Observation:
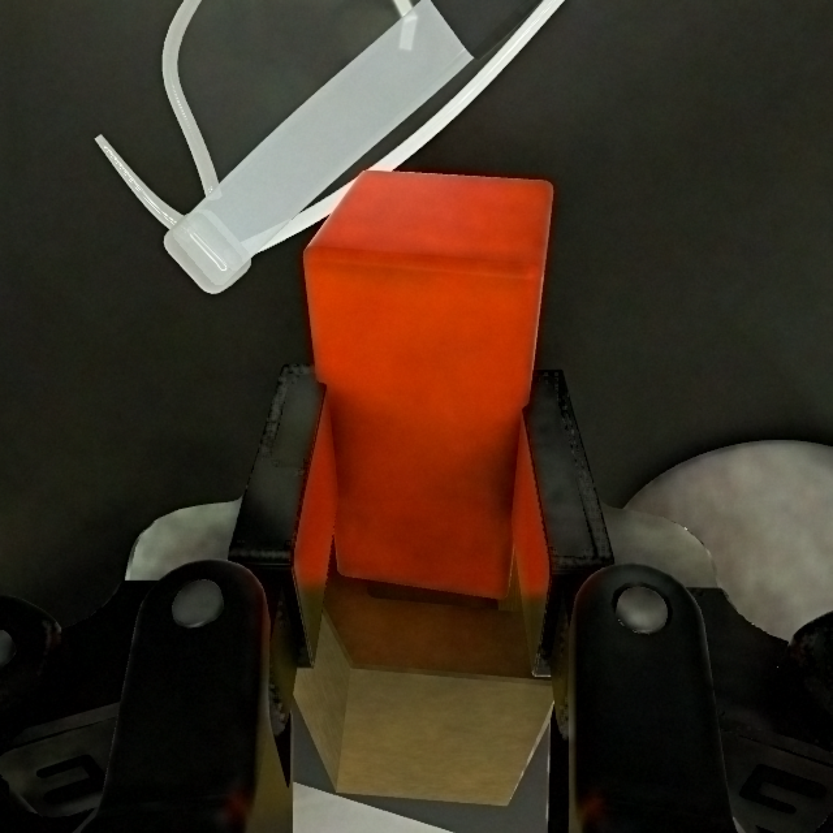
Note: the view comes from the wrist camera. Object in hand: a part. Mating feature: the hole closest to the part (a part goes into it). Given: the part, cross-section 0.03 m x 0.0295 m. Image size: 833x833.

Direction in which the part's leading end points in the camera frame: [0.01, 0.79, 0.61]
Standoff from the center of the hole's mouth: 2.5 mm
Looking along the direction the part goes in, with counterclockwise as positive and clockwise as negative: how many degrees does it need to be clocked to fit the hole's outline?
9.9°
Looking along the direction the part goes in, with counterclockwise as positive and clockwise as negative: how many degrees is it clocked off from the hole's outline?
-9.9°
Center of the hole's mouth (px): (453, 538)
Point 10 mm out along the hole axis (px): (461, 500)
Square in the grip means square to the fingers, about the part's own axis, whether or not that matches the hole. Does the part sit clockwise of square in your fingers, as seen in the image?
Yes
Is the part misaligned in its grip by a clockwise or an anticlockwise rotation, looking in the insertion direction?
Clockwise
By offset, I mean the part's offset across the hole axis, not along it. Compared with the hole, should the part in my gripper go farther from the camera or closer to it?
It should go farther from the camera.
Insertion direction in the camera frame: [-0.12, 0.78, 0.62]
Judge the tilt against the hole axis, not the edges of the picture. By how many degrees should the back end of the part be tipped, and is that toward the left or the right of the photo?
7.5°, toward the right.
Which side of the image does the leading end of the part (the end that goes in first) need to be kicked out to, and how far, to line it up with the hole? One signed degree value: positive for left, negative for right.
7.5°
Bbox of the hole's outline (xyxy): [366, 473, 542, 614]
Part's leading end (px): (435, 527)
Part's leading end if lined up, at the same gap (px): (455, 528)
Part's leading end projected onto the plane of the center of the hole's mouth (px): (433, 536)
